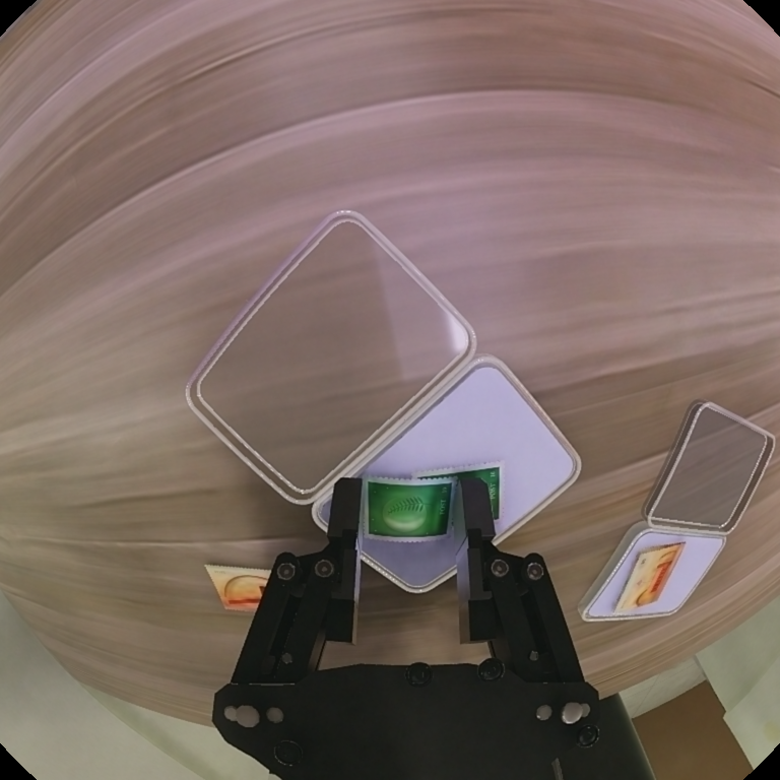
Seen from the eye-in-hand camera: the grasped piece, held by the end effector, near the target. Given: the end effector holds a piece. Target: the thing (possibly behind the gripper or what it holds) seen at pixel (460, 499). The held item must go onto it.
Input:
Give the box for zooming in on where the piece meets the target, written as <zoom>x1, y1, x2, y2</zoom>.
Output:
<zoom>250, 340, 550, 640</zoom>
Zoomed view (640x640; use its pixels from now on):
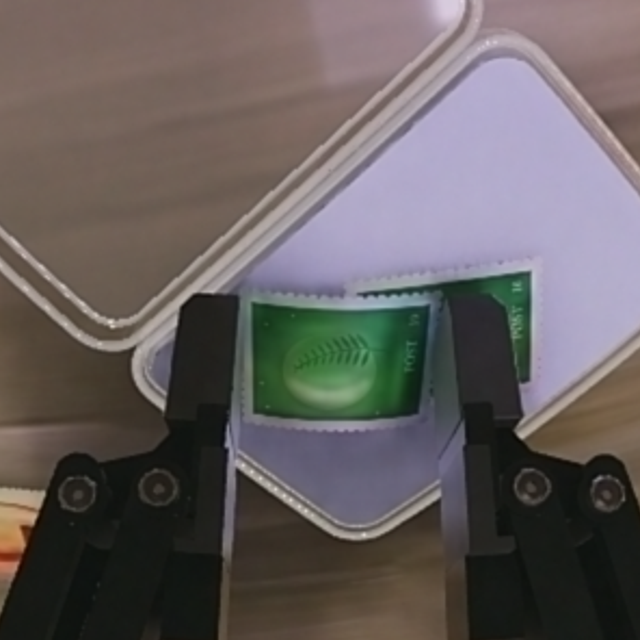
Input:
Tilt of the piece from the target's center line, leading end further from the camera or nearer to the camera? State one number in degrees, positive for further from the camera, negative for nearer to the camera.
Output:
0
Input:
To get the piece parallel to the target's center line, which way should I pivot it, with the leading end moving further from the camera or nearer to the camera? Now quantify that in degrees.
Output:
0°
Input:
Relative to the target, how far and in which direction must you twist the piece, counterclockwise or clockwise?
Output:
Twist it 8° counterclockwise.
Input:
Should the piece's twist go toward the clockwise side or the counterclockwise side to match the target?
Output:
counterclockwise
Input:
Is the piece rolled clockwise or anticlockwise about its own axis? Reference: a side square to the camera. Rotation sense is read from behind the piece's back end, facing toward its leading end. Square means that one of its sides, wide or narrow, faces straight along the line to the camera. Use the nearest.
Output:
clockwise
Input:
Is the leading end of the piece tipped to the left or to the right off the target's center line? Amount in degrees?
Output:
0°
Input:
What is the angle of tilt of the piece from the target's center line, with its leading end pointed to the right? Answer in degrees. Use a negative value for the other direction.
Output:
0
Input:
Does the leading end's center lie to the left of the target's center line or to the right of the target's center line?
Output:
left
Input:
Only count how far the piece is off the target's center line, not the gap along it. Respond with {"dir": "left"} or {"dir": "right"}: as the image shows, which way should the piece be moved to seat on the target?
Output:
{"dir": "right"}
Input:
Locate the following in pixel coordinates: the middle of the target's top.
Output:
(447, 341)
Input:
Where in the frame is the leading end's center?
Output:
(338, 359)
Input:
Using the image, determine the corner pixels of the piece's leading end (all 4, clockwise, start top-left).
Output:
(239, 286), (442, 289), (427, 422), (242, 420)
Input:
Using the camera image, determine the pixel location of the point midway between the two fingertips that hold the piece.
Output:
(341, 321)
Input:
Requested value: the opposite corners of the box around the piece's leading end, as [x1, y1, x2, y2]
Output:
[239, 286, 442, 422]
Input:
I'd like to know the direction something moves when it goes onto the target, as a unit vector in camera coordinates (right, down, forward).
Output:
[0.02, -0.26, 0.96]
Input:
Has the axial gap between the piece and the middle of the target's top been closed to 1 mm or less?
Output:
yes
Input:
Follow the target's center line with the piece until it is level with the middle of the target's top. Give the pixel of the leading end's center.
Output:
(338, 359)
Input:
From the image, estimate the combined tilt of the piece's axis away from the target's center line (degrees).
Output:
0°
